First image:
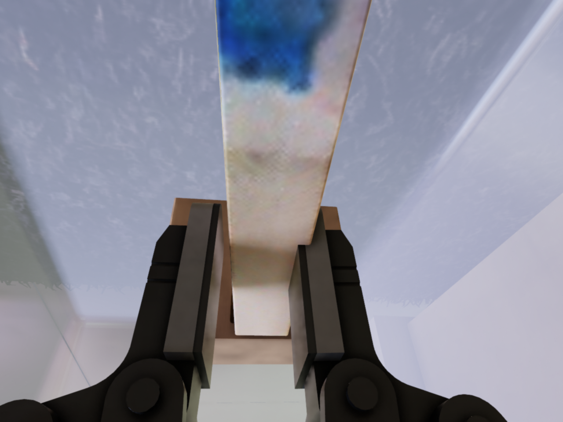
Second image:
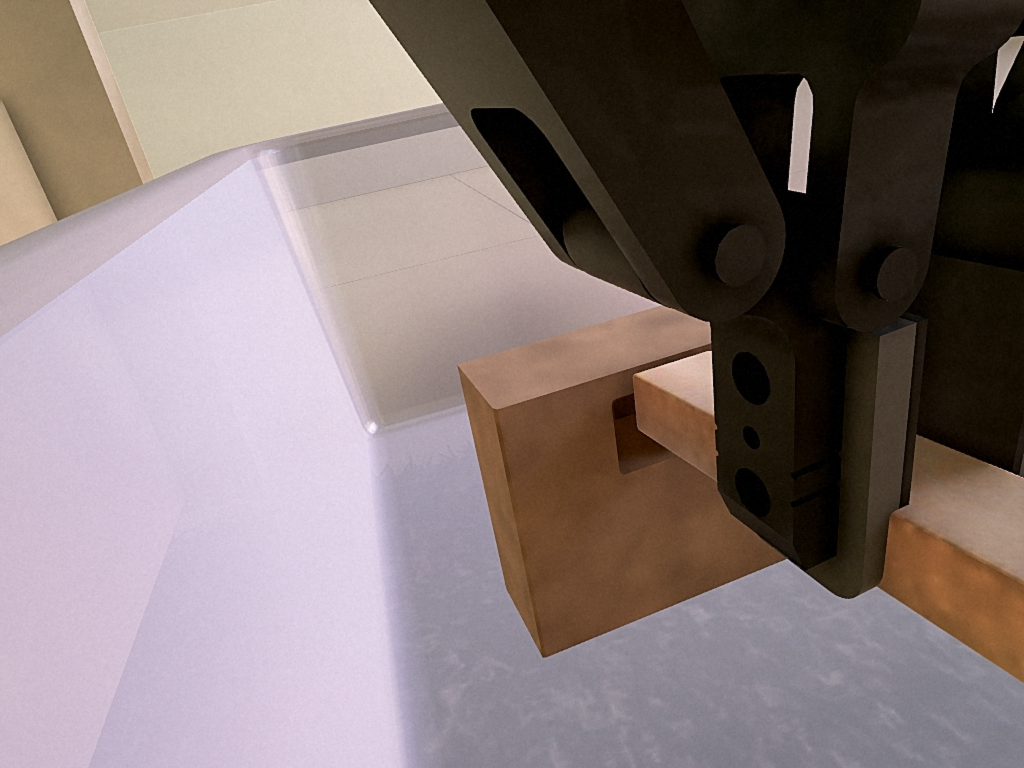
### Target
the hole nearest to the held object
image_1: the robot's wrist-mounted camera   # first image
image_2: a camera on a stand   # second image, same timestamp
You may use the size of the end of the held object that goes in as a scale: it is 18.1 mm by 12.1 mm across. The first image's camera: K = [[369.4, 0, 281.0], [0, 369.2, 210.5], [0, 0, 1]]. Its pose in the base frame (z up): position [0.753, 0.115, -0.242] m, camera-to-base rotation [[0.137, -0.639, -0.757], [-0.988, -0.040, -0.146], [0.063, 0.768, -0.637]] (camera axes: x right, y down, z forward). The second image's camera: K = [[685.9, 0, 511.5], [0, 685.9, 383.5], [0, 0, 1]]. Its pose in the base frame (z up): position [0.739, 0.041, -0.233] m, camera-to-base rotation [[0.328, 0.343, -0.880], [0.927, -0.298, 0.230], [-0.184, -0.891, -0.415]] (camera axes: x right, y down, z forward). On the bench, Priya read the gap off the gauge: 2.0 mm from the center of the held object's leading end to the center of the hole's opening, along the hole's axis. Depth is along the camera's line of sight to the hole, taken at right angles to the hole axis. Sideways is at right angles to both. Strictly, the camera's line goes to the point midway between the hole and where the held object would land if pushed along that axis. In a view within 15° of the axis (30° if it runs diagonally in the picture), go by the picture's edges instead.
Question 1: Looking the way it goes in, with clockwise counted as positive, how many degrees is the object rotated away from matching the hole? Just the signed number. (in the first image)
+1.5
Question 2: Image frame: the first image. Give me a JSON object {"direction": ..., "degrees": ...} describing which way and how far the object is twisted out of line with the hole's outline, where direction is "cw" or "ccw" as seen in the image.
{"direction": "cw", "degrees": 1.5}
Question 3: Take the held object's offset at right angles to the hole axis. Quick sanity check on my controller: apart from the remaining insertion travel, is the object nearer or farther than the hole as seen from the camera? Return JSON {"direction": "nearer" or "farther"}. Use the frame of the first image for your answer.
{"direction": "nearer"}
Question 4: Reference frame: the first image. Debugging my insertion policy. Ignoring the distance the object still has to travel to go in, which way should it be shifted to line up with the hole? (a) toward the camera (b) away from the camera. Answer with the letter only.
b
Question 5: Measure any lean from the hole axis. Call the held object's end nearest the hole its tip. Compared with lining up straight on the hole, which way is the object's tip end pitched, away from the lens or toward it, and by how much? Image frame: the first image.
Away from the lens, 2.0°
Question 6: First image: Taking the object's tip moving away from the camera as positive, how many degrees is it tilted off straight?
2.0°
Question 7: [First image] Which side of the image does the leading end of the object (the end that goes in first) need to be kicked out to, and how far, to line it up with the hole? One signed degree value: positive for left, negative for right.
3.0°
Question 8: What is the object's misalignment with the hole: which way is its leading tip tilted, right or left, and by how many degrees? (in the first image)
Right, 3.0 degrees
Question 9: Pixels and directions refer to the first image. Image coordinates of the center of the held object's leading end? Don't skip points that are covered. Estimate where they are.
[261, 319]
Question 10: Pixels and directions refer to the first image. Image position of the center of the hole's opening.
[263, 300]
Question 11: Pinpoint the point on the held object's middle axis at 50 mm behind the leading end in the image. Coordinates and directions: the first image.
[270, 237]
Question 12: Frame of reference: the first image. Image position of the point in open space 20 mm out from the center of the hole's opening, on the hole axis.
[269, 272]
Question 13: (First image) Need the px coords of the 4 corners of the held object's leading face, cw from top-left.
[236, 302], [287, 303], [288, 336], [234, 335]
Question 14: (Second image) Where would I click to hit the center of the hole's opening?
[667, 421]
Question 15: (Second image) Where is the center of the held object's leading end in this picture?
[672, 389]
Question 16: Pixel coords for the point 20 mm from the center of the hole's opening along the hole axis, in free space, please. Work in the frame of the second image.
[726, 465]
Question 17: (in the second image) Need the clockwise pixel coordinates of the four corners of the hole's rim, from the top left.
[611, 400], [714, 367], [718, 441], [620, 476]
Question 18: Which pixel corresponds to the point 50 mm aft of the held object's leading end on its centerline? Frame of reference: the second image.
[892, 506]
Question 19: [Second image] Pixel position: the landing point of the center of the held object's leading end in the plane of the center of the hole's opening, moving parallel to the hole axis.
[667, 385]
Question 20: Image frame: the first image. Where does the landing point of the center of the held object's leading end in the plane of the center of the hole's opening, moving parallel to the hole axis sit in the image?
[261, 321]
